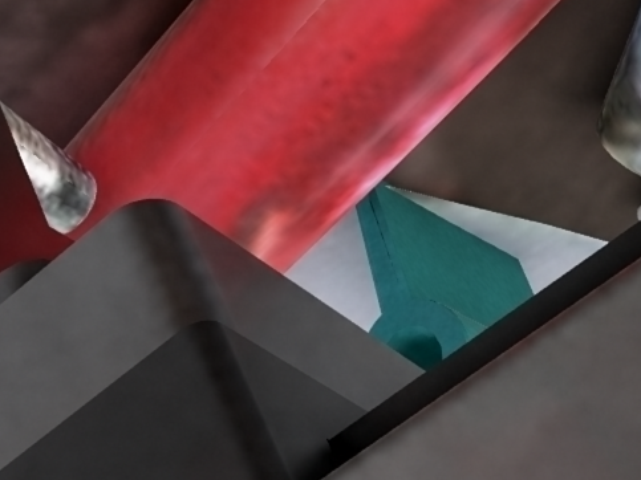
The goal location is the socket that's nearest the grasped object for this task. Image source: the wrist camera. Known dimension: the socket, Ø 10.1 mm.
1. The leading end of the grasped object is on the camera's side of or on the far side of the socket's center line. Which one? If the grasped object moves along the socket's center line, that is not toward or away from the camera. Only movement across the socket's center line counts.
far side
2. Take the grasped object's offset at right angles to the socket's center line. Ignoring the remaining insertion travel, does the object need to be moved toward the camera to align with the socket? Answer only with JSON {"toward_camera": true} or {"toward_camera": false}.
{"toward_camera": true}
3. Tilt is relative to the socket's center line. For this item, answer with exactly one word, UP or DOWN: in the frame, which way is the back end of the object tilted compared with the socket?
UP
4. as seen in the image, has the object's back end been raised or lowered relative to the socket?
it's been raised.
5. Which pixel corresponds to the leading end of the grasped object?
x=70, y=204
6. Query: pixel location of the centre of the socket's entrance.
x=411, y=361
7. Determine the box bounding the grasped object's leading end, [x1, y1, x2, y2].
[42, 171, 98, 238]
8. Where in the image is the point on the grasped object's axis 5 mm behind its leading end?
x=41, y=182
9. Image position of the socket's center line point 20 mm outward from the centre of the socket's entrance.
x=312, y=315
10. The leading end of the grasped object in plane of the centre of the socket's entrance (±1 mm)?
no
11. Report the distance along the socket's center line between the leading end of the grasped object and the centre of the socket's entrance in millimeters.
58.4 mm
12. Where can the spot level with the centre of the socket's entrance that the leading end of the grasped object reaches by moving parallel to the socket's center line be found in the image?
x=391, y=353
